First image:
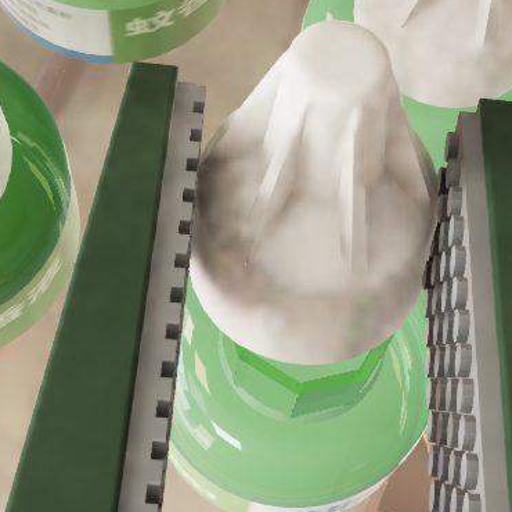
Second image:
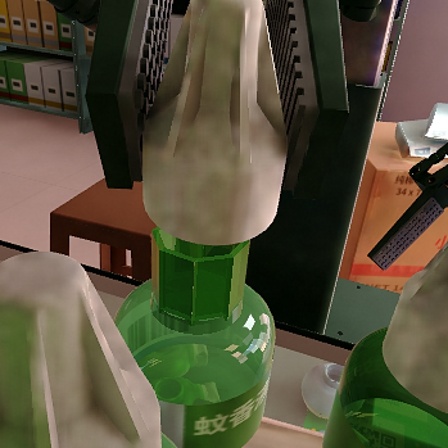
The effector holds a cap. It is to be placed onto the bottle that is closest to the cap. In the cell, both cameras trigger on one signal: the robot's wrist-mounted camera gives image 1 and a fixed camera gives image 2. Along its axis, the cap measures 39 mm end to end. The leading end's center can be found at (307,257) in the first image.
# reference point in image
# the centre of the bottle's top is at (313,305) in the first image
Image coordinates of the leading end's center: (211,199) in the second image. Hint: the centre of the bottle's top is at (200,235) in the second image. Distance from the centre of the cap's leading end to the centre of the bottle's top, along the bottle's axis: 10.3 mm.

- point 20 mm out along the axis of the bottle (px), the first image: (327,262)
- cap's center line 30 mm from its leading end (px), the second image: (223,52)
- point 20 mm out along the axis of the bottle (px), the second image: (205,148)
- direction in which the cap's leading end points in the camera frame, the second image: [-0.11, 0.73, 0.68]
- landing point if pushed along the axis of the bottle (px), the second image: (208,242)
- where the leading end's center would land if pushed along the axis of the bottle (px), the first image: (301,280)
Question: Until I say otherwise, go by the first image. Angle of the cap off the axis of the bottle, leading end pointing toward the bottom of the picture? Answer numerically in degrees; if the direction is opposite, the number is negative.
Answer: 14
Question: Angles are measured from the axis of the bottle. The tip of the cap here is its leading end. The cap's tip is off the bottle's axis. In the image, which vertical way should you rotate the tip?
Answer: Up
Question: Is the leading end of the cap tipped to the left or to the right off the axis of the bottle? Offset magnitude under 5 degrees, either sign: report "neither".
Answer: neither
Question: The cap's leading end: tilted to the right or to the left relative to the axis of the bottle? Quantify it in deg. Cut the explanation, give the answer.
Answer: 0 degrees
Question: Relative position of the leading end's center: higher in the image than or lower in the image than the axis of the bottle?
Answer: higher
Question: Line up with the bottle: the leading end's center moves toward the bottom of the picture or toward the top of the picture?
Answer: down
